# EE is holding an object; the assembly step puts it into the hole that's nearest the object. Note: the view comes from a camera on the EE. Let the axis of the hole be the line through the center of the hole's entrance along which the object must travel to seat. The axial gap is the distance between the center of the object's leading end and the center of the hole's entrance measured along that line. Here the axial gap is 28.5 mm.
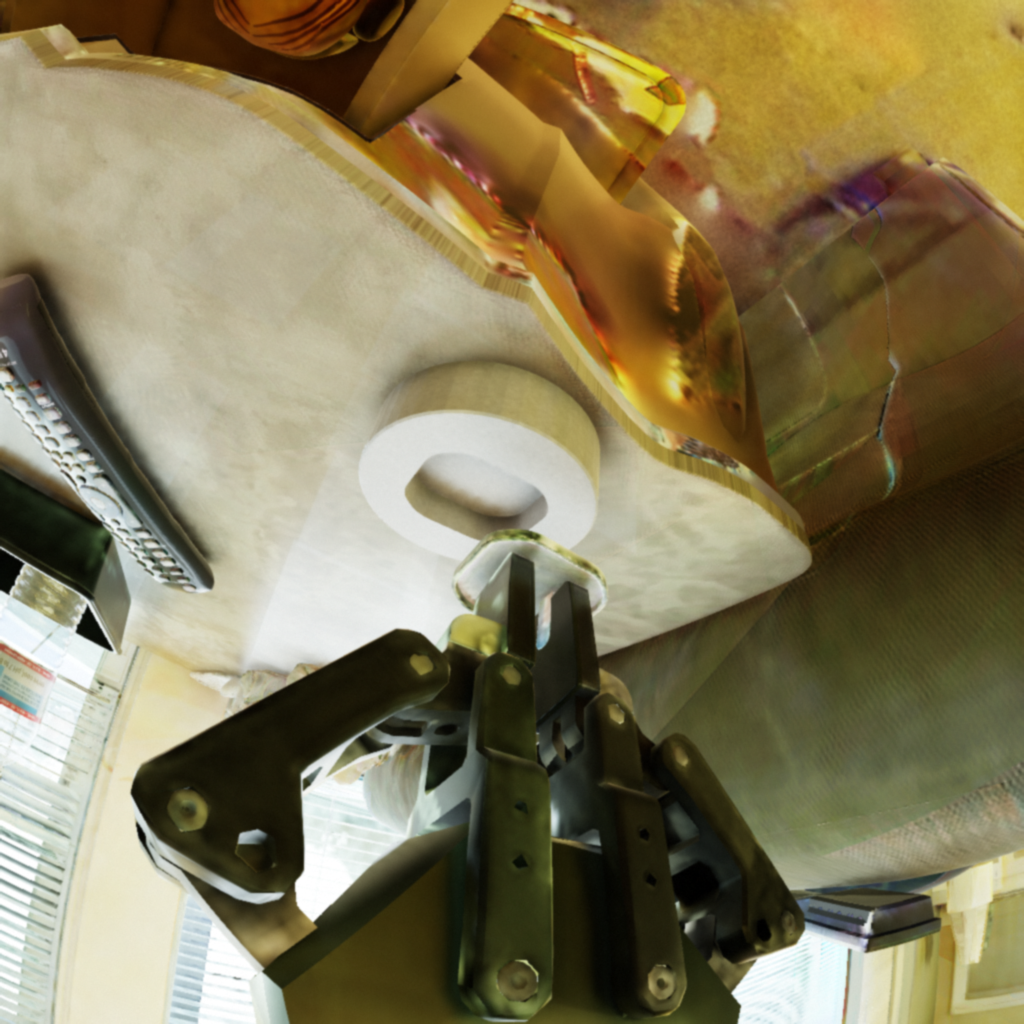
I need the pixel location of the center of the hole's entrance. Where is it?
[475, 502]

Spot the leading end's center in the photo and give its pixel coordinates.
[530, 584]

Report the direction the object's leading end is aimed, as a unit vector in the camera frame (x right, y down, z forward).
[0.10, -0.63, 0.77]

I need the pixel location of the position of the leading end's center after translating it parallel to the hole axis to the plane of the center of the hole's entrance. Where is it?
[540, 504]

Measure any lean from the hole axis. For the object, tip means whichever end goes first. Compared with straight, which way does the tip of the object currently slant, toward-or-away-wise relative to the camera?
Away from the camera

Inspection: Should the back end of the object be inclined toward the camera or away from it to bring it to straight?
The back end should be inclined 14° away from the camera.

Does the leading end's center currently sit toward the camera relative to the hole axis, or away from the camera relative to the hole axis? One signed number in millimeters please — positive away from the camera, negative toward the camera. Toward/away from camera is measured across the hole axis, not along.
-4.4
